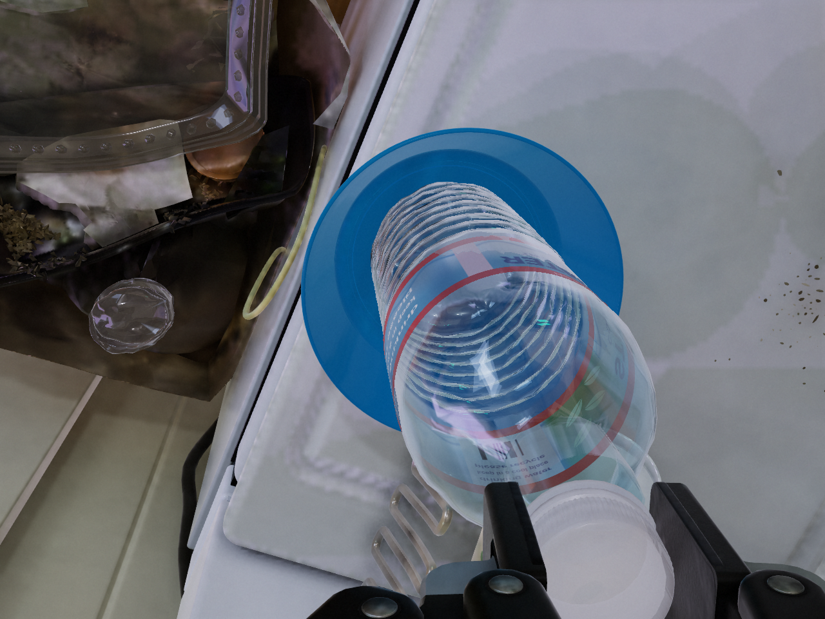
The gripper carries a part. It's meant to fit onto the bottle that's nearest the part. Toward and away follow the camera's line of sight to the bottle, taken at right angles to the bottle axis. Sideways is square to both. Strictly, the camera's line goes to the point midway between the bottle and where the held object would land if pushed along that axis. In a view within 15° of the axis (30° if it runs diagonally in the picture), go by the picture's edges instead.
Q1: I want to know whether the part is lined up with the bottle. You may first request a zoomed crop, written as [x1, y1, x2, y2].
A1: [490, 379, 730, 619]
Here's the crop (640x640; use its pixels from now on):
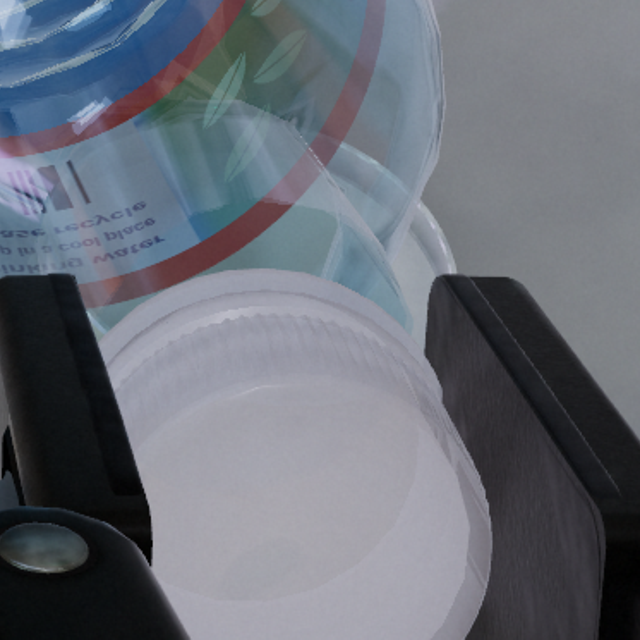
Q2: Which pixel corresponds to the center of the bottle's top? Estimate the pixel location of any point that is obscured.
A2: (249, 351)
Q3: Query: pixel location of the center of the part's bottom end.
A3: (252, 451)
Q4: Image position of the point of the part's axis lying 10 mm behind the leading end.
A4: (279, 523)
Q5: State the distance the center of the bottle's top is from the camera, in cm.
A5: 17.2 cm
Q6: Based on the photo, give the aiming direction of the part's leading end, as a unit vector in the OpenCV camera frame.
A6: [0.01, -0.21, 0.98]
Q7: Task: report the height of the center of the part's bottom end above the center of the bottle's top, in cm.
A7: 0.33
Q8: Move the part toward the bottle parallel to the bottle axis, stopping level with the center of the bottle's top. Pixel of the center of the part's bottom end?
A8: (238, 425)
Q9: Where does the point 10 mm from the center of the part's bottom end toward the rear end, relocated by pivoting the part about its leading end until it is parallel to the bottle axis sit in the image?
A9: (296, 536)
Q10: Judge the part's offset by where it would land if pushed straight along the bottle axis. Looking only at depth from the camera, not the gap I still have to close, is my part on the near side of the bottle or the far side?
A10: It's on the far side.
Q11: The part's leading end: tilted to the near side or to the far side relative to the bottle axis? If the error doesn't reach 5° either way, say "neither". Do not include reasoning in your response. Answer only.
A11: Far side
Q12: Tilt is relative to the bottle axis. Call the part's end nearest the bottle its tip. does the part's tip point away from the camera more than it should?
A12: yes
